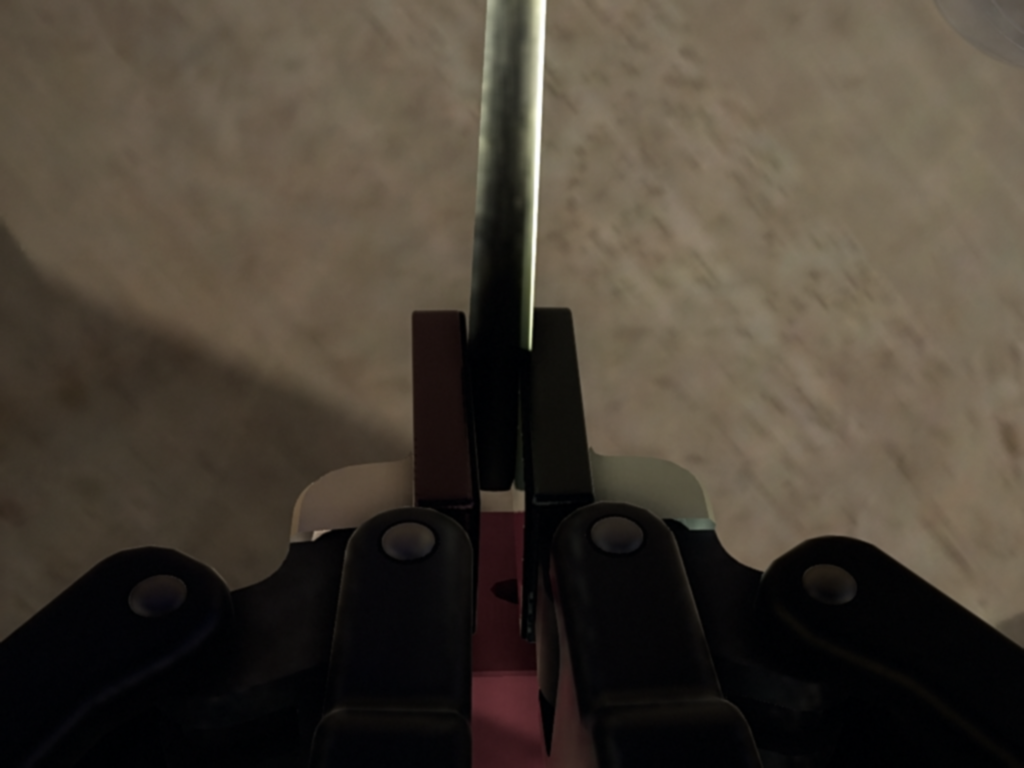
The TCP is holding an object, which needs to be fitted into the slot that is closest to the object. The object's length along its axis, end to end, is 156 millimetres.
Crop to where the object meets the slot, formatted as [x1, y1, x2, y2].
[230, 180, 680, 630]
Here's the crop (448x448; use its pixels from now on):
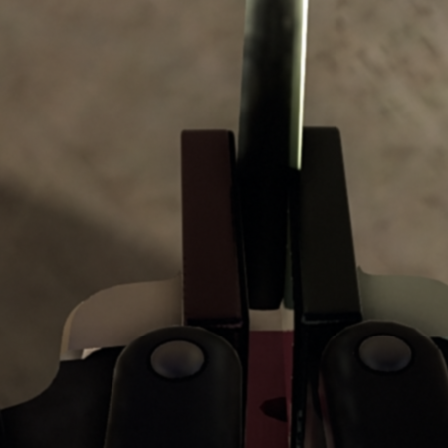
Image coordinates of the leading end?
[261, 307]
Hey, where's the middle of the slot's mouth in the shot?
[303, 410]
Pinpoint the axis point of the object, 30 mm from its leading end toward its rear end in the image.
[271, 98]
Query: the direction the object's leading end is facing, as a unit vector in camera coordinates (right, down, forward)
[-0.05, 0.82, 0.57]
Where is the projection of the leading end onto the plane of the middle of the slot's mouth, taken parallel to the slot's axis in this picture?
[256, 420]
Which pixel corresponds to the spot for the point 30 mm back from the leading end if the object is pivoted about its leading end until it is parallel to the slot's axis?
[271, 85]
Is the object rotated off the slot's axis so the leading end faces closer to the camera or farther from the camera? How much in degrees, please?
Farther, 6 degrees
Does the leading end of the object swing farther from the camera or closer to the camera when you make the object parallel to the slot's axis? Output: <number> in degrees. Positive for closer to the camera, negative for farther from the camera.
6
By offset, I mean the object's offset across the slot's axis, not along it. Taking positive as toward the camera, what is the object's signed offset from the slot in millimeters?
+3 mm
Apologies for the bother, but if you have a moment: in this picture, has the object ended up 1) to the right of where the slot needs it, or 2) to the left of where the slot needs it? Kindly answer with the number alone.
2
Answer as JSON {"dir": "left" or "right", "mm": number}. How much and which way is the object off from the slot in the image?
{"dir": "left", "mm": 6}
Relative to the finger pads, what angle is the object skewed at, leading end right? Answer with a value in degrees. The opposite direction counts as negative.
-1
